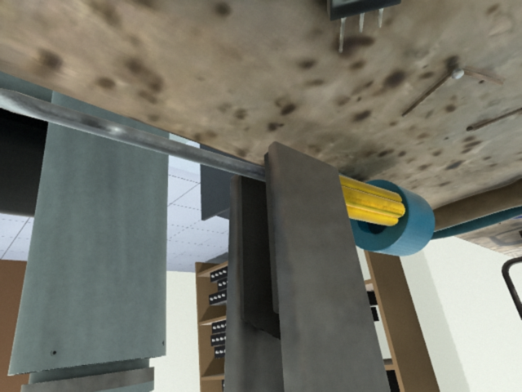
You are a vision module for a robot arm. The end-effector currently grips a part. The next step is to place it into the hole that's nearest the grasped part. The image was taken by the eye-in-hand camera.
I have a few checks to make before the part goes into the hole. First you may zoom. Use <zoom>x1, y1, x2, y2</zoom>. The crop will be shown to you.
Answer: <zoom>310, 130, 440, 260</zoom>
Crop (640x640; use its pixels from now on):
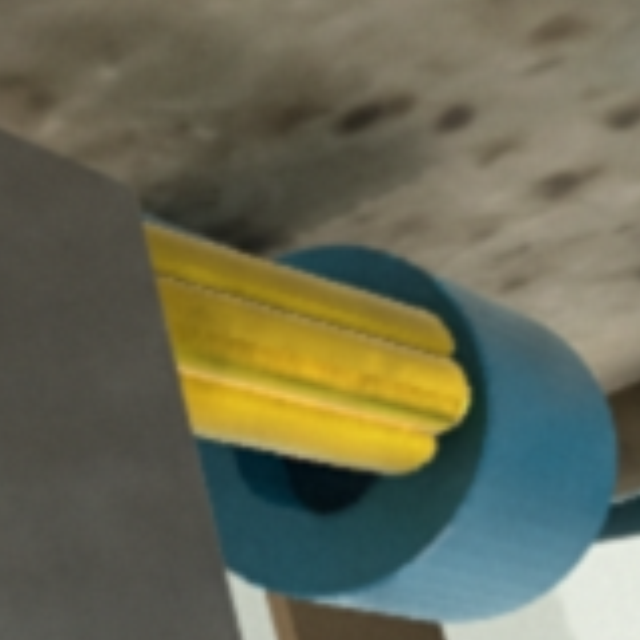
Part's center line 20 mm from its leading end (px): (271, 359)
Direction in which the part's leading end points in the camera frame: [0.81, 0.18, 0.56]
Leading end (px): (399, 393)
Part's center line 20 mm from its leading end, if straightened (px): (293, 355)
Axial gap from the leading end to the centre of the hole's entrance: 1.5 mm
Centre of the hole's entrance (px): (311, 417)
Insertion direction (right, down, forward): [0.74, 0.20, 0.65]
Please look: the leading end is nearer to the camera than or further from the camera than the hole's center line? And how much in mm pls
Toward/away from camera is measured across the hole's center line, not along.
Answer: Nearer, 9.1 mm
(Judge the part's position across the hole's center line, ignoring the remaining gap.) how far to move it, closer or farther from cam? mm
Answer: farther, 9.1 mm
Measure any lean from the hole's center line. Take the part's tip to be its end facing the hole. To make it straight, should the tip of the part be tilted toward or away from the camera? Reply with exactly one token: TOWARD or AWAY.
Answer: AWAY
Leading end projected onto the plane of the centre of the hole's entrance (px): (407, 396)
